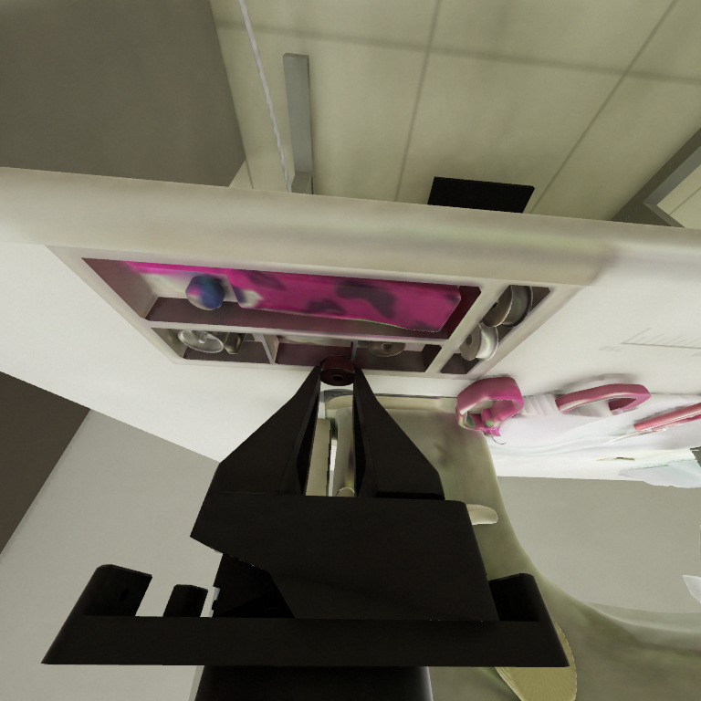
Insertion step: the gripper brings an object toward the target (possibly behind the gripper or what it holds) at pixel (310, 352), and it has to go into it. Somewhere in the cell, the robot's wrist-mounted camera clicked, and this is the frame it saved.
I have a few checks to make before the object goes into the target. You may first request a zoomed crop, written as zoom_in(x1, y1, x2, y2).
zoom_in(200, 260, 460, 520)
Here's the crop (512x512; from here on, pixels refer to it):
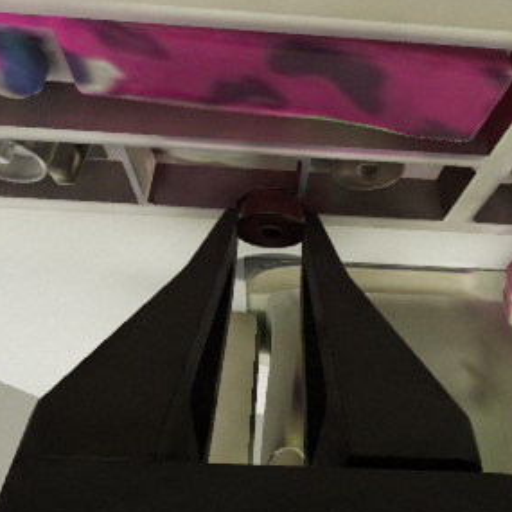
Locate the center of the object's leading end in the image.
(272, 206)
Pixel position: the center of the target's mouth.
(218, 182)
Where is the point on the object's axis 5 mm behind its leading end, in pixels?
(271, 221)
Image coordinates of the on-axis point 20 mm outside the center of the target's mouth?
(209, 250)
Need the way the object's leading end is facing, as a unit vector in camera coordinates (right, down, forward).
[0.04, -0.83, 0.56]
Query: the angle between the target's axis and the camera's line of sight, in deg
58.3
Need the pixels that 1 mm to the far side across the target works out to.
1.9
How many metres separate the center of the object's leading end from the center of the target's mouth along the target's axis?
0.0008 m
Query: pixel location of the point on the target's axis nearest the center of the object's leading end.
(217, 185)
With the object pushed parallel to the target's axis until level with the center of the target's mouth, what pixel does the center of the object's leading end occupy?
(272, 203)
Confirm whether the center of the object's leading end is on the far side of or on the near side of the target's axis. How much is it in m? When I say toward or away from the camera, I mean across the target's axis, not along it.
0.0090 m to the far side
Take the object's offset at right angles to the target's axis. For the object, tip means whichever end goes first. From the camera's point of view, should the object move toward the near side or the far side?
Toward the near side.
